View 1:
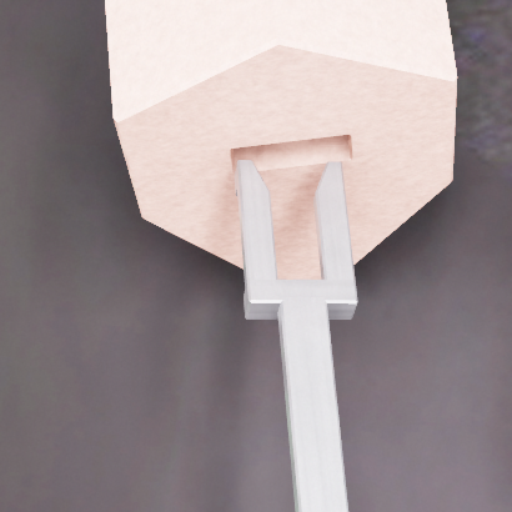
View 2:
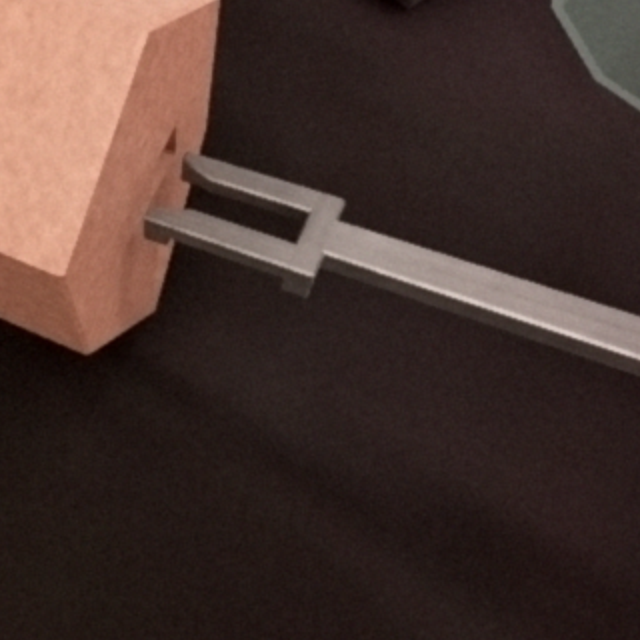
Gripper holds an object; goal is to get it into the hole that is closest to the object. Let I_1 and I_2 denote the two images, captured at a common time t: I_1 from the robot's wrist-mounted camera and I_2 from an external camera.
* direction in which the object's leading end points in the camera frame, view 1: [-0.08, -0.90, 0.42]
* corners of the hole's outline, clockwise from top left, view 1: (228, 148), (351, 134), (353, 159), (233, 174)
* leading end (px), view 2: (165, 193)
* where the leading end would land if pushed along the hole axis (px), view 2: (149, 187)
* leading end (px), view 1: (287, 168)
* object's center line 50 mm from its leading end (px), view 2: (572, 327)
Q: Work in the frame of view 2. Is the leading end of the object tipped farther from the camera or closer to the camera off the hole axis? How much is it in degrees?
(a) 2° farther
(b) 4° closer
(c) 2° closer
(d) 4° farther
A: d
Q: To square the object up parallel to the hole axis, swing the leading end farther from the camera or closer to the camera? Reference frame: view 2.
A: closer
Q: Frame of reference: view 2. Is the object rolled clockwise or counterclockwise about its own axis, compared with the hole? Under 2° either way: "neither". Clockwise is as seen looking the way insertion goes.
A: clockwise
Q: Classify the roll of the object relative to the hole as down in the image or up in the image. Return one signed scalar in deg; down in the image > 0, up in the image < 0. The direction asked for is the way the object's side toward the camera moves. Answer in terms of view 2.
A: -12
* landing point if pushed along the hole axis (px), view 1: (286, 153)
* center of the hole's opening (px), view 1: (291, 154)
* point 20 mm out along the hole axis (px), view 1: (306, 287)
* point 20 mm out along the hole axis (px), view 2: (294, 237)
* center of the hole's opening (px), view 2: (151, 184)
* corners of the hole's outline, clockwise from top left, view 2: (176, 123), (175, 154), (127, 245), (124, 220)
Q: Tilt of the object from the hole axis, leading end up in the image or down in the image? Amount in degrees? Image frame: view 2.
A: down, 2°
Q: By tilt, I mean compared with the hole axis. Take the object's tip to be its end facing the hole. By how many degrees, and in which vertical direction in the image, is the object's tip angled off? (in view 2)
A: 2° down
